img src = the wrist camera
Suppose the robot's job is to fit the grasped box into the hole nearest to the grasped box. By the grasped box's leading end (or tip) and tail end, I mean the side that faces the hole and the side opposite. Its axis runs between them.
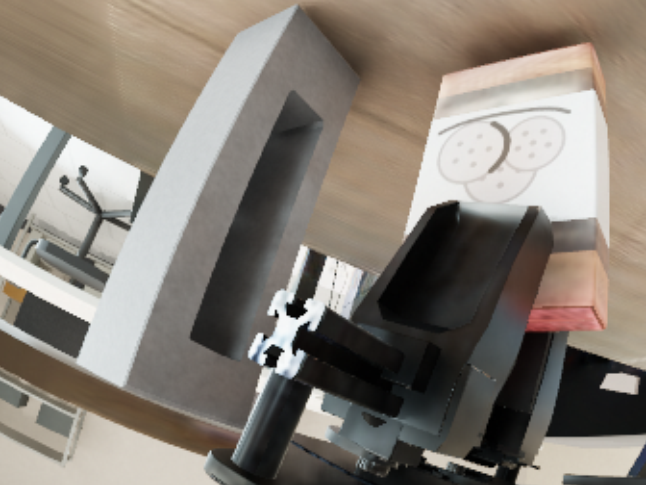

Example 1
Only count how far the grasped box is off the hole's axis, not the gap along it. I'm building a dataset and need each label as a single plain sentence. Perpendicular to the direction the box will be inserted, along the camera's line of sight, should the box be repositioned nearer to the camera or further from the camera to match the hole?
It should be repositioned nearer to the camera.

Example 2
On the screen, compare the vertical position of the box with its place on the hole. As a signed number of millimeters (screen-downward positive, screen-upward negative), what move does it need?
+1 mm
